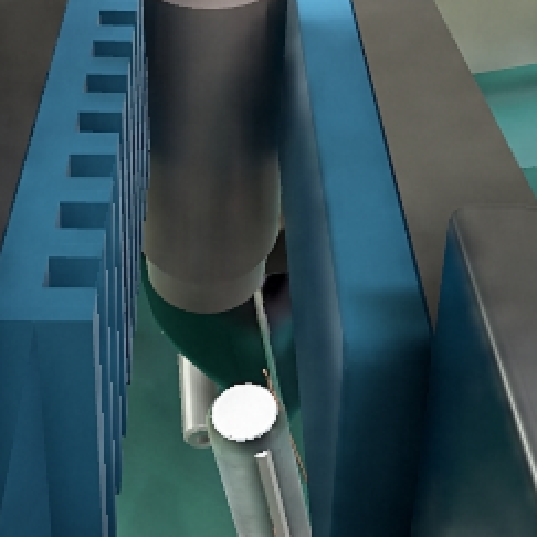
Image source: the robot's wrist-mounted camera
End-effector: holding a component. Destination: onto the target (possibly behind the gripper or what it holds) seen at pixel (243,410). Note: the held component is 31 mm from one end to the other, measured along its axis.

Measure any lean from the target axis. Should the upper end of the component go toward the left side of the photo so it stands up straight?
Yes

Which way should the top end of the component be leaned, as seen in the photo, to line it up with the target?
Left
